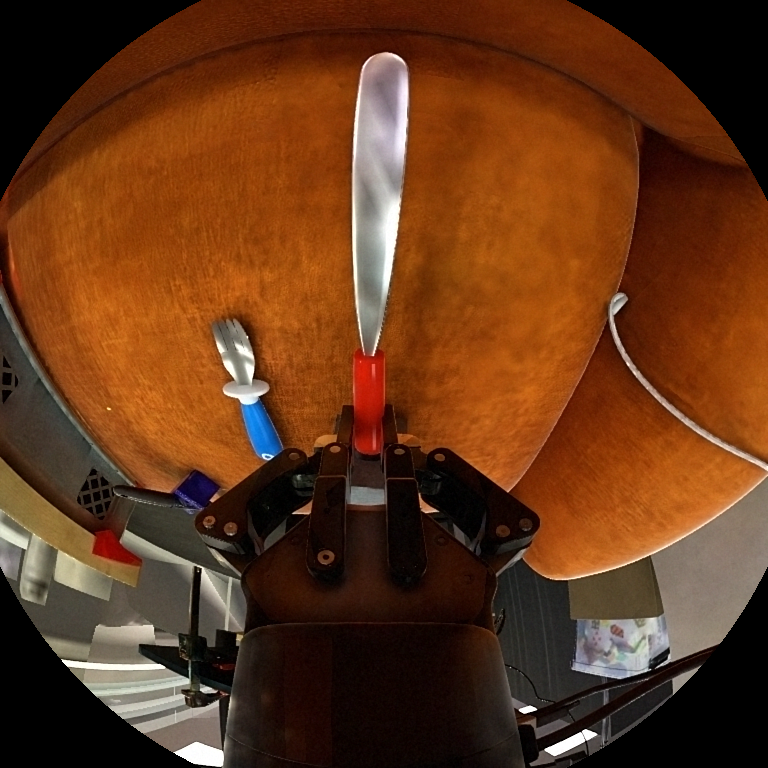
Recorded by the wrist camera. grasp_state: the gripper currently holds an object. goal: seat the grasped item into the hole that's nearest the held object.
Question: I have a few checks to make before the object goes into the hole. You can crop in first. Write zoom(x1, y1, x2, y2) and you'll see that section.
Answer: zoom(290, 390, 410, 510)
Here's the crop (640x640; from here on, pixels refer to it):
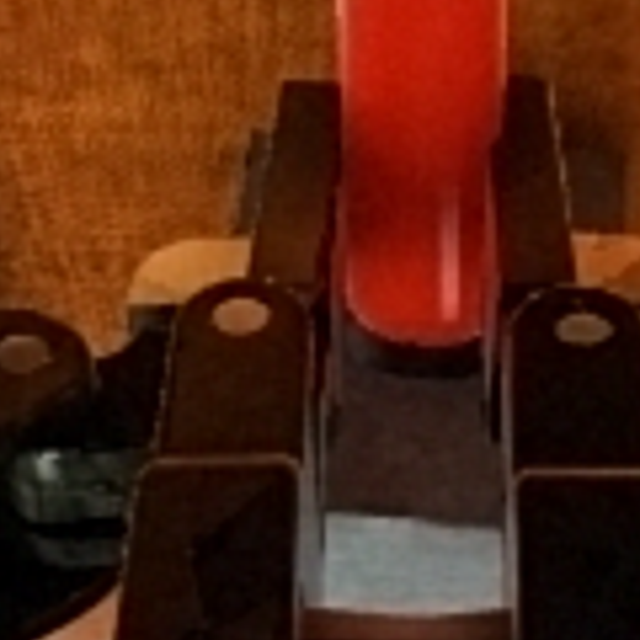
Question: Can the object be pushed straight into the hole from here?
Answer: Not yet. Tilt the object's tail end 2 deg nearer to the camera, pivoting on its leading end. Then guide it straight in.
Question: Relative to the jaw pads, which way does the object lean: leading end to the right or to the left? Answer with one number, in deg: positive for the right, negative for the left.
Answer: 0
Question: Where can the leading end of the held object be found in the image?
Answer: (423, 326)
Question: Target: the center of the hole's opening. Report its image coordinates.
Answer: (424, 337)
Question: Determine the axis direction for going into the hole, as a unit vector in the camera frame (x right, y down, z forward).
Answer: [-0.03, 0.69, 0.72]
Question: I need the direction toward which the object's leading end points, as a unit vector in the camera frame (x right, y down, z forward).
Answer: [-0.04, 0.72, 0.69]
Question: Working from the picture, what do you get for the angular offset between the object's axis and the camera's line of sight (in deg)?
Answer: 33 deg
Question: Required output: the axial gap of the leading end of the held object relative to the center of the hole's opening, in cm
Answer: 0.2 cm
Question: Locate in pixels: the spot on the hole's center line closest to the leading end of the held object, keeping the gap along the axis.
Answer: (424, 328)
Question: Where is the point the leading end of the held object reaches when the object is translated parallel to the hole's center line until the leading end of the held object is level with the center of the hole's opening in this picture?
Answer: (423, 336)
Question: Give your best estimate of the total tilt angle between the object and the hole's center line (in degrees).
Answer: 2 deg
